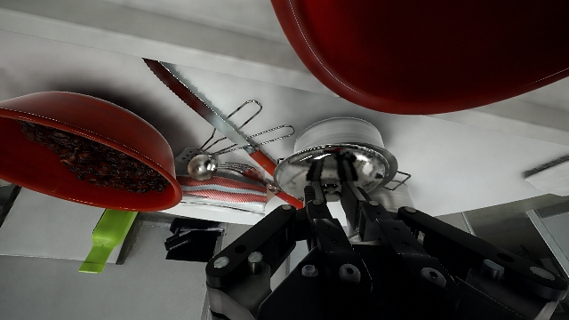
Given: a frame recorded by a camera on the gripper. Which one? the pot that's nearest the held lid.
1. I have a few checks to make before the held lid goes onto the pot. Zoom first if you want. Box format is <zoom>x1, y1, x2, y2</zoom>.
<zoom>200, 20, 440, 260</zoom>
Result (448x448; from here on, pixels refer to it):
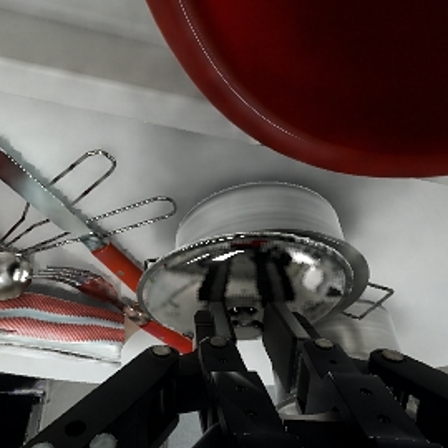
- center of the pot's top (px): (261, 295)
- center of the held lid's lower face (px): (239, 294)
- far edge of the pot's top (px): (263, 335)
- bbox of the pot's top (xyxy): [163, 233, 370, 335]
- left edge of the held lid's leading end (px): (140, 303)
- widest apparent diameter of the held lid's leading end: 216 px
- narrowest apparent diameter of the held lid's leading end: 104 px
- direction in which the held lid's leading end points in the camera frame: [0.03, -0.83, 0.56]
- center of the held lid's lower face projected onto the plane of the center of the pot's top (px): (237, 277)
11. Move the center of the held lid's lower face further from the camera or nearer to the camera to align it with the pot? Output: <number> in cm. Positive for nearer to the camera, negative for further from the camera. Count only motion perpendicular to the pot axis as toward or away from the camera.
-1.91
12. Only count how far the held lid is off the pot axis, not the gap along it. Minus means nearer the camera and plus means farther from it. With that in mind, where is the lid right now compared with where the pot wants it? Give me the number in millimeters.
-19.1 mm
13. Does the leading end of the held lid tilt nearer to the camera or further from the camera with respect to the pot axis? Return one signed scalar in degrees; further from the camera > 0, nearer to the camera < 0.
-1.0
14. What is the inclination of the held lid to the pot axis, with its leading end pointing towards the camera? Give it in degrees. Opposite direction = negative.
1.0
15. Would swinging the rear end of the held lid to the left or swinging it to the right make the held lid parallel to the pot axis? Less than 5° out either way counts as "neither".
neither
